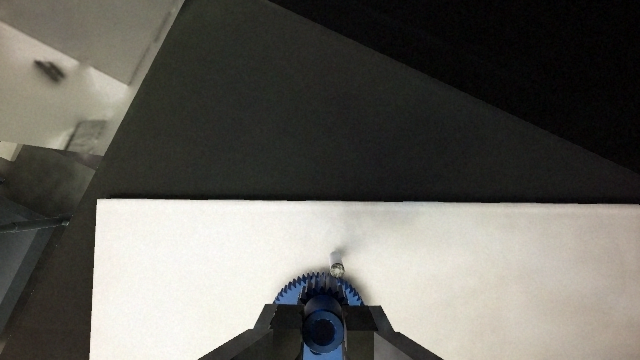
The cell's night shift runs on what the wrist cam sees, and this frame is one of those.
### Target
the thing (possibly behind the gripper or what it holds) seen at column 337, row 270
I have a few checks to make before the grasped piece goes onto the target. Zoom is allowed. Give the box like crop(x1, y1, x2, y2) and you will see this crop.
crop(270, 240, 390, 360)
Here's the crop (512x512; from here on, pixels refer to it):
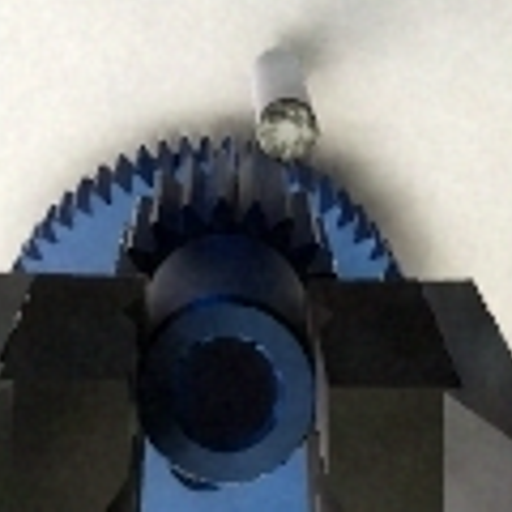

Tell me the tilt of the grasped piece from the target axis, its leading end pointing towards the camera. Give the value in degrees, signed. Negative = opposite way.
0.2

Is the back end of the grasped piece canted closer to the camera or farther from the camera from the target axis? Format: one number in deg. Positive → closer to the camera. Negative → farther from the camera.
-0.2

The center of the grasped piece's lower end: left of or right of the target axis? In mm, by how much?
left, 8.6 mm

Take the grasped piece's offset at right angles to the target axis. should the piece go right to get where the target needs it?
yes
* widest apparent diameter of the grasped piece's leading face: 214 px
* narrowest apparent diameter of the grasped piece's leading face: 208 px
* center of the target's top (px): (288, 130)
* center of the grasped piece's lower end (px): (225, 256)
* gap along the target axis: 19.8 mm
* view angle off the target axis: 21.3°
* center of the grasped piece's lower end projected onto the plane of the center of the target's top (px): (223, 173)
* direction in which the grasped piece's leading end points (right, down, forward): [0.01, 0.03, 1.00]

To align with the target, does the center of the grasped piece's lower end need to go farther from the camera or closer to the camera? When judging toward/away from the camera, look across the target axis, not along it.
closer

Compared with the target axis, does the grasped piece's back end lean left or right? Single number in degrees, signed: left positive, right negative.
0.4
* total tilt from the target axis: 0.5°
